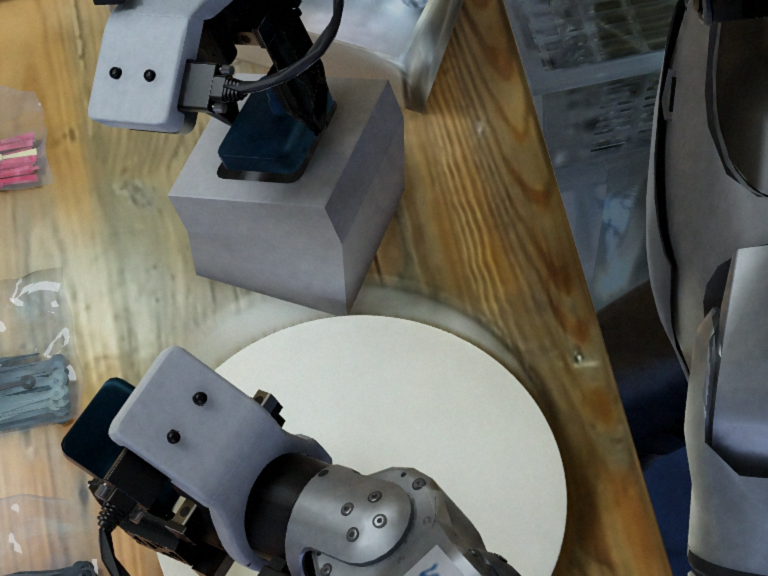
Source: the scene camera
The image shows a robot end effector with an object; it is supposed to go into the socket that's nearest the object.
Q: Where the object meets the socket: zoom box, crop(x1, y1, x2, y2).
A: crop(190, 0, 420, 230)
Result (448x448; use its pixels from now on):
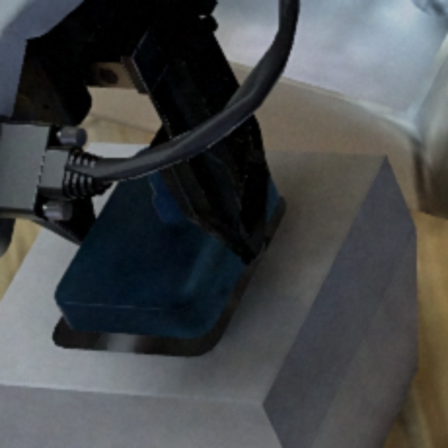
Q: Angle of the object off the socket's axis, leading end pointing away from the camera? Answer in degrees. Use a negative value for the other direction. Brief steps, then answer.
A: If it were straight, the object would be seen about 51° from end-on
It's seen about 51° from end-on
Its tail end leans 51 - 51 = 0°
Answer: 0
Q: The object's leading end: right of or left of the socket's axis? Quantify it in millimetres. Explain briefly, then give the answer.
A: Leading end at [177, 253], socket at [172, 265]
Gap along the axis ≈ 2.6 mm
Pushed straight in, it lands at [180, 260]
Its miss has a component of 8.6 px right
Scale that way ≈ 3.7 px/mm
Offset = 8.6 / 3.7 = 2.3 mm
Answer: right, 2.3 mm
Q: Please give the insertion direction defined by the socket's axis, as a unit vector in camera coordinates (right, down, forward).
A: [0.29, 0.64, 0.71]
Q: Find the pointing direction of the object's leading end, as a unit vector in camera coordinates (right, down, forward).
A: [0.32, 0.63, 0.71]
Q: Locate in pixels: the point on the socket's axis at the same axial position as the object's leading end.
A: [169, 258]
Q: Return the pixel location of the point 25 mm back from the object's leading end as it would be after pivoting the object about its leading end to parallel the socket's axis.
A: [145, 187]
